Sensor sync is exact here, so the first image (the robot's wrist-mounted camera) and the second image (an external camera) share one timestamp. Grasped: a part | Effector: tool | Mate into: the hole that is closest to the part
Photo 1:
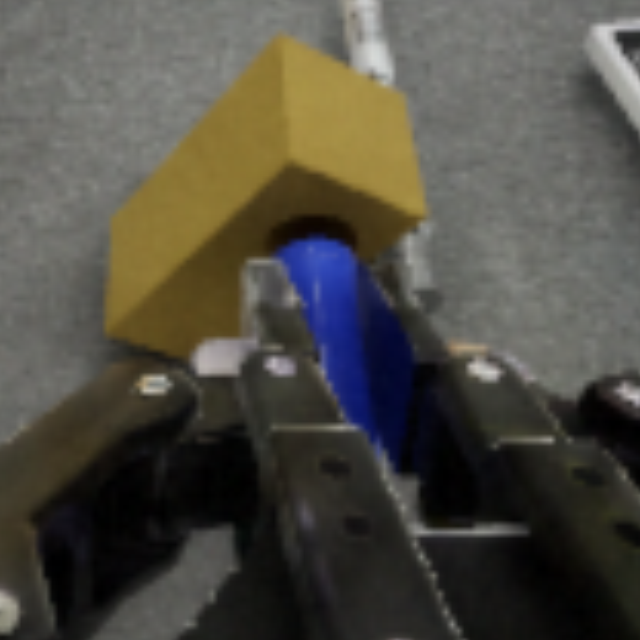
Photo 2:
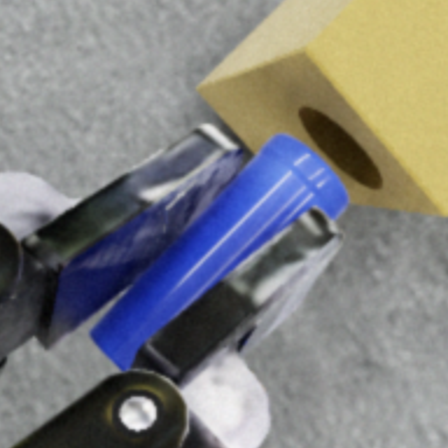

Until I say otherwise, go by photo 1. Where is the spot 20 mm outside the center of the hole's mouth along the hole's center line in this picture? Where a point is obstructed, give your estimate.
[318, 326]

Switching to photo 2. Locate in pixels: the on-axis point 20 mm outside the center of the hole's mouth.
[258, 232]

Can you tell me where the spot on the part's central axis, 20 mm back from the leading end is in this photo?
[231, 253]

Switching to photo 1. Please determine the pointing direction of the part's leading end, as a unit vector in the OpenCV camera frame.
[0.01, -0.78, 0.63]

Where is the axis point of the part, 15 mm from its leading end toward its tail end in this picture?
[319, 325]

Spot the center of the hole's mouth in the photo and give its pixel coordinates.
[310, 244]

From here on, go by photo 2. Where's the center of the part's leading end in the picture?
[313, 167]

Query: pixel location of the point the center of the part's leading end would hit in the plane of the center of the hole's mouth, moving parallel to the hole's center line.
[338, 142]

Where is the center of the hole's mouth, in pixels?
[340, 148]

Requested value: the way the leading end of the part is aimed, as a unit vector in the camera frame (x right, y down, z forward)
[0.68, -0.72, 0.13]

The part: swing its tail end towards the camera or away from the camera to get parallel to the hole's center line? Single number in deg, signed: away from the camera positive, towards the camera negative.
1

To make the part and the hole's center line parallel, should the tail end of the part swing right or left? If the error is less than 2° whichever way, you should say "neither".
neither

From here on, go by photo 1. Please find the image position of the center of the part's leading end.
[311, 262]

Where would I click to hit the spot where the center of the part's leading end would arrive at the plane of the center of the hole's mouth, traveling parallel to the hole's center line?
[309, 238]
